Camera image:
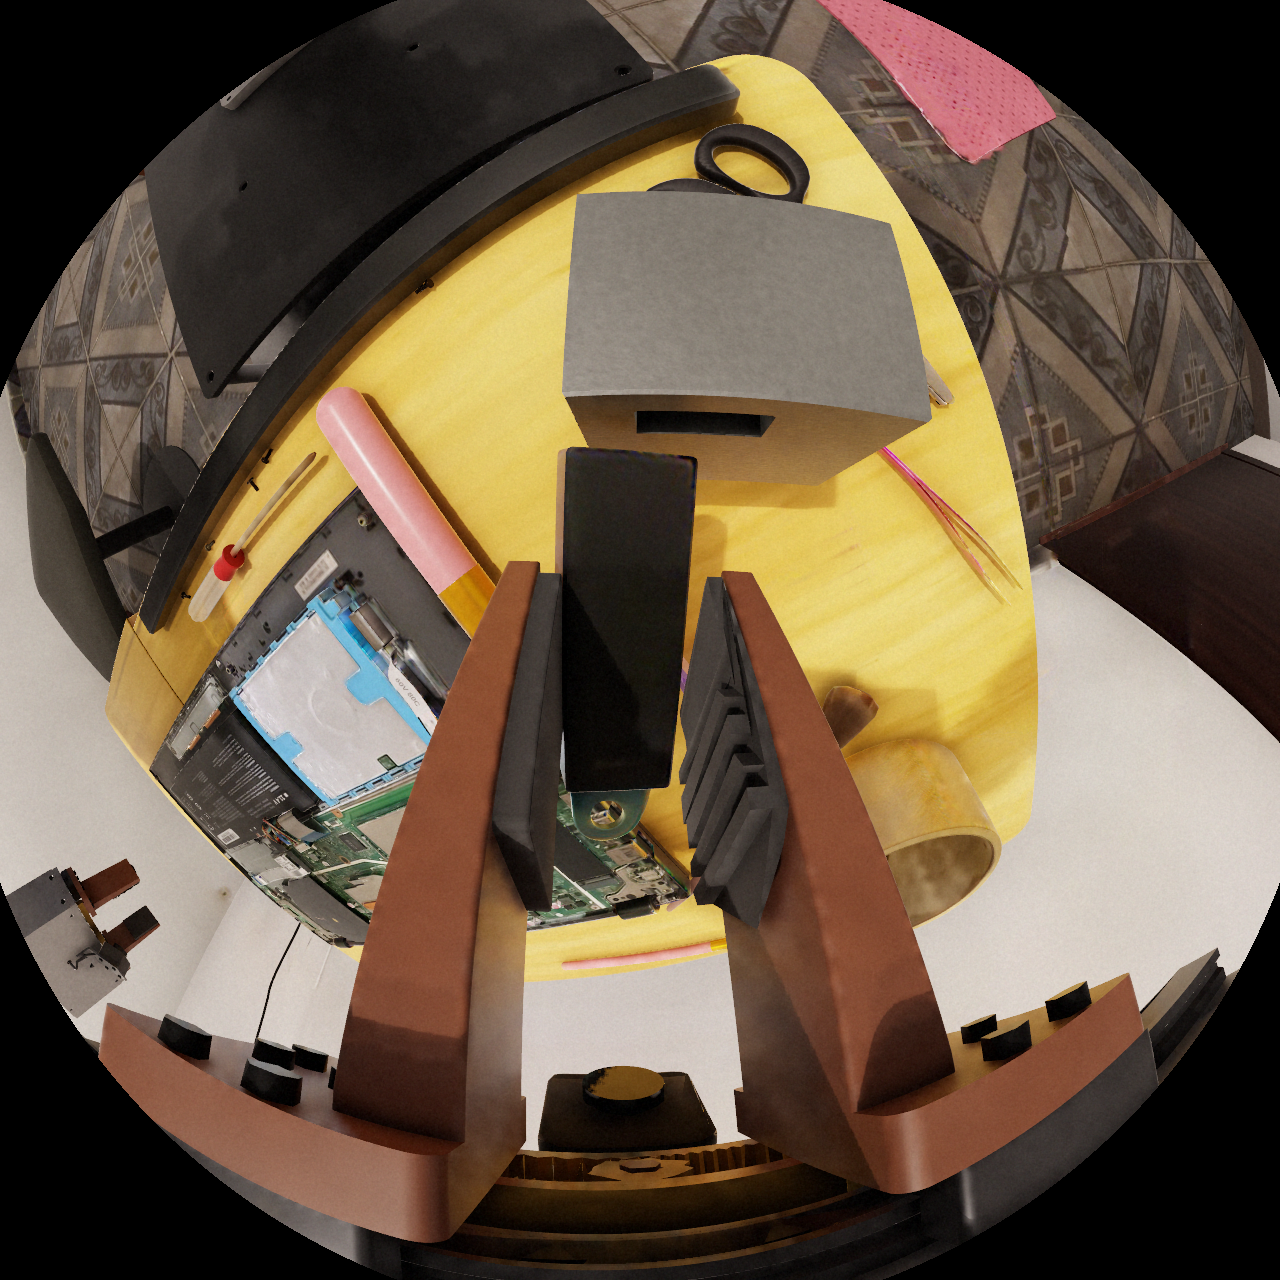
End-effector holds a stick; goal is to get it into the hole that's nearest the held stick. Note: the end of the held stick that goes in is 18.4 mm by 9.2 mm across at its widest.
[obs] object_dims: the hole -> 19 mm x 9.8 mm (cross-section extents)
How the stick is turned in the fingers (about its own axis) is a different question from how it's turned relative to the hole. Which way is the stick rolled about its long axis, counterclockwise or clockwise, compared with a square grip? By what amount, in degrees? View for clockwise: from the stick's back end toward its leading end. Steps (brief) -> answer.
Across its leading end, its midline runs from (561,447) to (687,455)
Square in the fingers, that would run from (561,447) to (691,455)
So it's rolled about 13° clockwise
Final answer: 13 degrees clockwise
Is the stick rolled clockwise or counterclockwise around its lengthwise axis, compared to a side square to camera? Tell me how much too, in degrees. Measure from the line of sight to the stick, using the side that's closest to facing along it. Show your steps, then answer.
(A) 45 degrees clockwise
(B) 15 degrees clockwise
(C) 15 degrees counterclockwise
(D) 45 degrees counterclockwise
Across its leading end, its midline runs from (561,447) to (687,455)
Square to the camera, that would run from (561,447) to (691,455)
So it's rolled about 15° clockwise
Final answer: B
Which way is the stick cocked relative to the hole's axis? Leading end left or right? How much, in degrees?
4 degrees right
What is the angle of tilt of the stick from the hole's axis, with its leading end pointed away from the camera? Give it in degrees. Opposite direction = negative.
-14
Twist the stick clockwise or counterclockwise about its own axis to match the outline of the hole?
counterclockwise
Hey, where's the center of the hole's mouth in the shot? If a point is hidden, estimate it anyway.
(702,423)
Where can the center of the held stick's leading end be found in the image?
(626,450)
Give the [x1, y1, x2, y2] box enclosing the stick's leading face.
[557, 446, 700, 455]
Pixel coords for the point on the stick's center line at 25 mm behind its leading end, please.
(616,621)
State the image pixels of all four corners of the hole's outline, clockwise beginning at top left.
(634,410), (776,416), (760,437), (636,433)
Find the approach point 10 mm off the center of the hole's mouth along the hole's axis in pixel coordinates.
(703,491)
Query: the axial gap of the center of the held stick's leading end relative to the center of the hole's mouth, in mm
4.3
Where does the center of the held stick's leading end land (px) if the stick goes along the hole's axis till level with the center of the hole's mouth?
(627,421)
